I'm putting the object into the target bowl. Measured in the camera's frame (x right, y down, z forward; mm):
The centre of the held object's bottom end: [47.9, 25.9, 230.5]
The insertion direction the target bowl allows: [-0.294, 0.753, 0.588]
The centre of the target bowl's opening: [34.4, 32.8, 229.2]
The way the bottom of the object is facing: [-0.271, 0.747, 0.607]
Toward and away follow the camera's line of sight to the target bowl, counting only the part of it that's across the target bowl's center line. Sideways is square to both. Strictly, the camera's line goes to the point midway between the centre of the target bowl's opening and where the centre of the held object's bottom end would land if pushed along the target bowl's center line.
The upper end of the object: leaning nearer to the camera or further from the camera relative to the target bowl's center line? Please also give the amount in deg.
1.6° nearer

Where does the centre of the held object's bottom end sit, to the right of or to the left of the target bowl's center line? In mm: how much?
7.7 mm right

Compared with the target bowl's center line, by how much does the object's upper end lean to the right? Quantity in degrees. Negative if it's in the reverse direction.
-0.7

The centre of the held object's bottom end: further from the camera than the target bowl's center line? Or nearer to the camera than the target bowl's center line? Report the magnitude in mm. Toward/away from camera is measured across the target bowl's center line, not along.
10.1 mm further
